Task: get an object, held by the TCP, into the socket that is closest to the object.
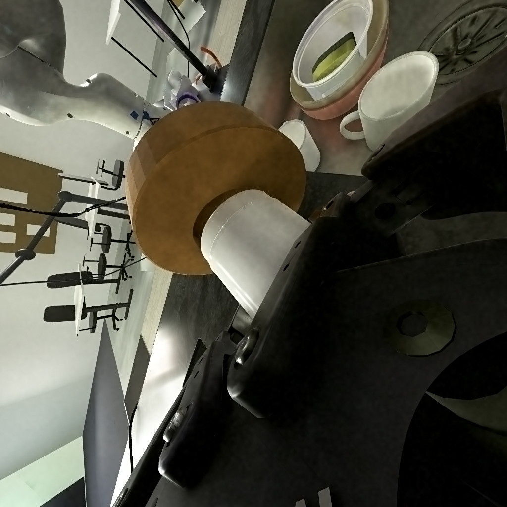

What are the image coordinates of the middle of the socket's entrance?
(235, 225)
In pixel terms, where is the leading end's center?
(237, 228)
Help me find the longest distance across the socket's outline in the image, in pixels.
87
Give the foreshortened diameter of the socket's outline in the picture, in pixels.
56
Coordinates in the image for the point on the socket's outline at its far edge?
(247, 244)
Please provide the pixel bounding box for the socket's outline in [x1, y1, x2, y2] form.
[192, 186, 271, 253]
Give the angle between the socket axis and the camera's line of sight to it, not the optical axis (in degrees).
51.4
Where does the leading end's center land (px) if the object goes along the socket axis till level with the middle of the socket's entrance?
(234, 222)
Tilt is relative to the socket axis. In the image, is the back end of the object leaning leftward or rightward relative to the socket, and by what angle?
Rightward, 11.9°
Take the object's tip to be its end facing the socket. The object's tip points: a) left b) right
a
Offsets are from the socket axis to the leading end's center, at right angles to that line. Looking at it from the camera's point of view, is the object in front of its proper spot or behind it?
front
